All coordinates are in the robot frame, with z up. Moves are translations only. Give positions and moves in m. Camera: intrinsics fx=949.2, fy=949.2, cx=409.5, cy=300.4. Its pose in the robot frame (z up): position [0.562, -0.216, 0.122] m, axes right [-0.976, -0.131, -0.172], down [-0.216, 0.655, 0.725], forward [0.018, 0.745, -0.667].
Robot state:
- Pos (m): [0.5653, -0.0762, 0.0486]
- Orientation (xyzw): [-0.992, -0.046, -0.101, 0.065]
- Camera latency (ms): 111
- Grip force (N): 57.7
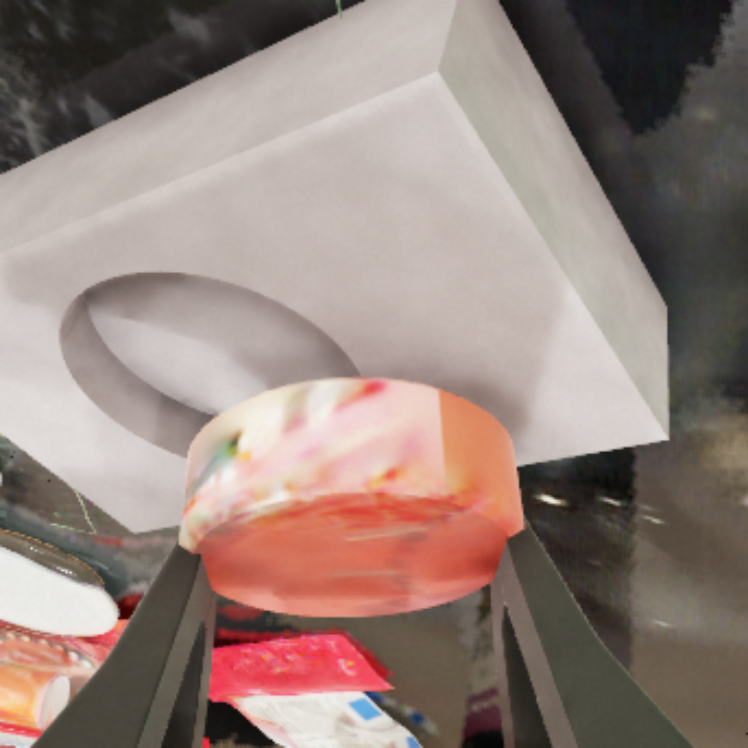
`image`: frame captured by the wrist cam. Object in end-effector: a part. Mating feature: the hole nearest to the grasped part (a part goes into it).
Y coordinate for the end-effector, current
-0.0762
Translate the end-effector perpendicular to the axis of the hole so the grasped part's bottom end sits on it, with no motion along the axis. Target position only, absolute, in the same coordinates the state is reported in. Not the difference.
[0.5914, -0.0742, 0.0486]
